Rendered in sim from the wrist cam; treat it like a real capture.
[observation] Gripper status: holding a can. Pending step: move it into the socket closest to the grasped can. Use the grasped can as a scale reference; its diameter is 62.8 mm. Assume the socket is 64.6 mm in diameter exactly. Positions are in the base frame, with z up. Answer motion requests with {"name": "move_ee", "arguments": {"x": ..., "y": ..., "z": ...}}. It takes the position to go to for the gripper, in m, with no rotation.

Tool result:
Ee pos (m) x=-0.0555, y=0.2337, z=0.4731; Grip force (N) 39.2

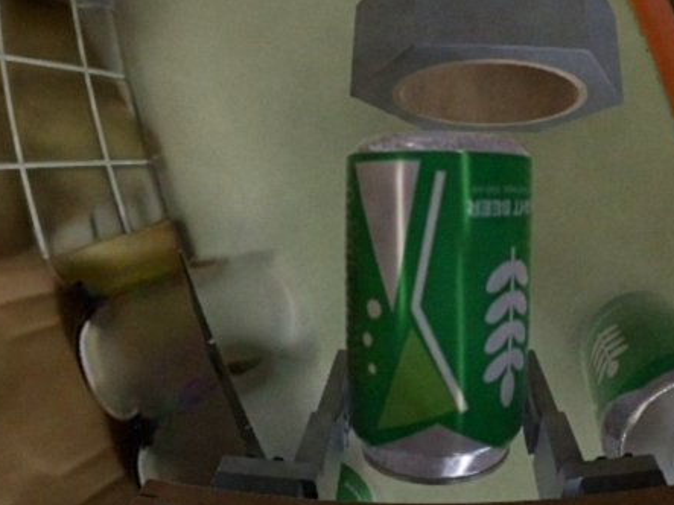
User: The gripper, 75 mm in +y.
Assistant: {"name": "move_ee", "arguments": {"x": -0.0555, "y": 0.3087, "z": 0.4731}}
